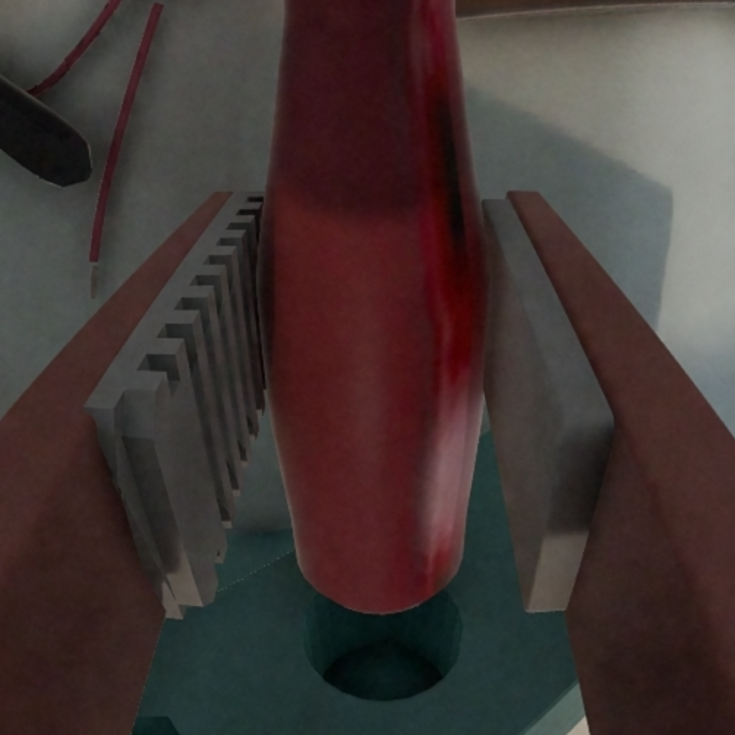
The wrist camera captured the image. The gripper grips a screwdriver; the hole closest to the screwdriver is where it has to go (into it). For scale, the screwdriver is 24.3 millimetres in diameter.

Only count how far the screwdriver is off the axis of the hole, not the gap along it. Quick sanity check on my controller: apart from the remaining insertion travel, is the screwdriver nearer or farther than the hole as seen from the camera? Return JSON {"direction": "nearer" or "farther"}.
{"direction": "farther"}
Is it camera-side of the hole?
No.
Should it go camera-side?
Yes.
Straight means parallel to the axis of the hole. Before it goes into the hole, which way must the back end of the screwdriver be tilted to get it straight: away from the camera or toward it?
The back end must be tilted 7° toward the camera.
